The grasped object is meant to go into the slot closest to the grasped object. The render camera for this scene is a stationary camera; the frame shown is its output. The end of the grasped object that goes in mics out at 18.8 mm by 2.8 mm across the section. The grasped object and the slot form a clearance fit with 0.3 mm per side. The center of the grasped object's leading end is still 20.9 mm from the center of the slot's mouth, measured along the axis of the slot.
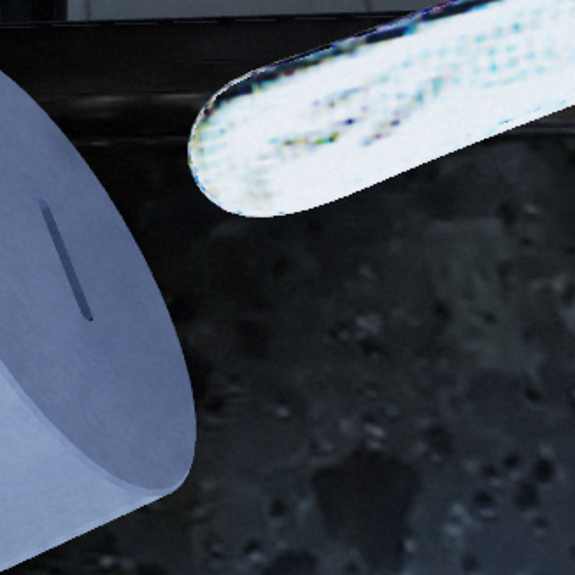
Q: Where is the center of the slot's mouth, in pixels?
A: (64, 258)
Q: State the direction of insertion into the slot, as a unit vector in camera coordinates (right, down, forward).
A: [-0.81, 0.45, 0.37]
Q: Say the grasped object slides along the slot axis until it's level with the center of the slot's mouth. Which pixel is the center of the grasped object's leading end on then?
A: (60, 248)
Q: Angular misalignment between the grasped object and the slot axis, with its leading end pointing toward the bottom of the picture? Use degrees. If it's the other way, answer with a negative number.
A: -11
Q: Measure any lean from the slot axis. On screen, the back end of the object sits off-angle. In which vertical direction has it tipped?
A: Down
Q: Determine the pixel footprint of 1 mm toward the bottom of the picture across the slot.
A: 7.3
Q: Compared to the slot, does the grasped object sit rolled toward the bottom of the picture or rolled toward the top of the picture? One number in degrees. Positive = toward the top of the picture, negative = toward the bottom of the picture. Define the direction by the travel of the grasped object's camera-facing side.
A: -16
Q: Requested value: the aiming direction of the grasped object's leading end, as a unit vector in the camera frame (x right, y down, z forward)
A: [-0.90, 0.29, 0.34]
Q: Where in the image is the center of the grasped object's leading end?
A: (190, 171)
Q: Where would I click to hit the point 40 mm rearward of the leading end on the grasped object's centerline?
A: (508, 56)
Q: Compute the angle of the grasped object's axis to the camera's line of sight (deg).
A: 79°
